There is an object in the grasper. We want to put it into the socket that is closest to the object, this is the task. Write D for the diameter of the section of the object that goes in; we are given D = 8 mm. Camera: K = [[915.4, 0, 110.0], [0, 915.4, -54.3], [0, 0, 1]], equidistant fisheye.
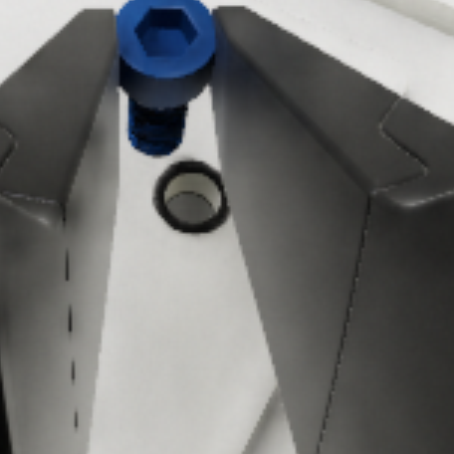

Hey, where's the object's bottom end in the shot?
[155, 133]
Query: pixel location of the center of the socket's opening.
[193, 196]
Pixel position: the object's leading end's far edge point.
[159, 108]
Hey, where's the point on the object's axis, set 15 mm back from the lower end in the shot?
[160, 83]
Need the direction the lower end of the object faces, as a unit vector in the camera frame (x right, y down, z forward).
[0.00, 0.60, 0.80]
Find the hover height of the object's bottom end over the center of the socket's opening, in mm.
15.0
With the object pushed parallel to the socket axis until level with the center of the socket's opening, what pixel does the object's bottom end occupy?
[150, 174]
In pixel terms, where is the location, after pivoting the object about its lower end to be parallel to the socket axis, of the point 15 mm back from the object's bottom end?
[160, 83]
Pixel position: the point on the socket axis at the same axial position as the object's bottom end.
[201, 157]
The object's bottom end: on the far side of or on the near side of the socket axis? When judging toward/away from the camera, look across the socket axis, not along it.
Far side
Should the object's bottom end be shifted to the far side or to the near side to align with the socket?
Near side
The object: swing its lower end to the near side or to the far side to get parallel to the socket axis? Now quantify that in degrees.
0°
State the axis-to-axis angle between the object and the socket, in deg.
0
